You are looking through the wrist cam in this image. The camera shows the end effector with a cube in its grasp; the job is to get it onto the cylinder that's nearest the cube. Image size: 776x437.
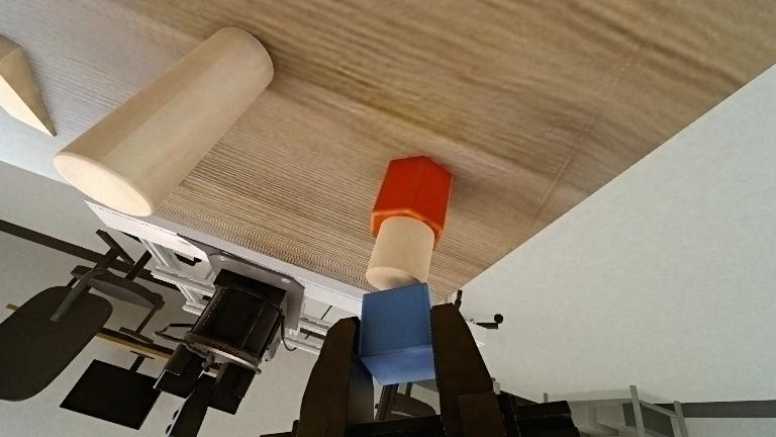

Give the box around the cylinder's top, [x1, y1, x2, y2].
[365, 268, 425, 297]
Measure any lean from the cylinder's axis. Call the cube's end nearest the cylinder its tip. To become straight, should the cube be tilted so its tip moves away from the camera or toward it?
It should be tilted so its tip moves toward the camera.
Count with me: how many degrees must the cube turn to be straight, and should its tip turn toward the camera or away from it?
14.7 degrees, toward the camera.
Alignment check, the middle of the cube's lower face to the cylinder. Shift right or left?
Left
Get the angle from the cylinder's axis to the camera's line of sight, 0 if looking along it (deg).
66.1
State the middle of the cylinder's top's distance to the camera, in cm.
15.3 cm
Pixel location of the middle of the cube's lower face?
(402, 305)
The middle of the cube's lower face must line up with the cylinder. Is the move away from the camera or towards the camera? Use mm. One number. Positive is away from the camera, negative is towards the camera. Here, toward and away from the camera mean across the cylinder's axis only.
-2.6
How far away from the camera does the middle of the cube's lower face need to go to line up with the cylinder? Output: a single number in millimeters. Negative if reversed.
-2.6
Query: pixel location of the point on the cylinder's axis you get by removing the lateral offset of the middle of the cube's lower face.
(390, 299)
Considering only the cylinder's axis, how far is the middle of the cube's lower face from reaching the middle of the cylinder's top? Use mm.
8.2 mm
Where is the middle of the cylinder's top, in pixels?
(394, 283)
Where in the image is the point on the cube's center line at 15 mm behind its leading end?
(403, 335)
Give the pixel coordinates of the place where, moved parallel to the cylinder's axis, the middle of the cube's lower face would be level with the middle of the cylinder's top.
(406, 289)
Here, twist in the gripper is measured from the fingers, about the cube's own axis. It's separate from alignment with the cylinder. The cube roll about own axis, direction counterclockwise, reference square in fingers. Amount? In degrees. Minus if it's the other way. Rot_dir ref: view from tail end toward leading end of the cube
-0.5
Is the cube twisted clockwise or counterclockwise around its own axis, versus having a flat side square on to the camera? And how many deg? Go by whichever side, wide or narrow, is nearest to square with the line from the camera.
14.2 degrees counterclockwise
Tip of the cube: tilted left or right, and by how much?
Left by 12.9°
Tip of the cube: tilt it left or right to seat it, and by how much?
Right by 12.9°
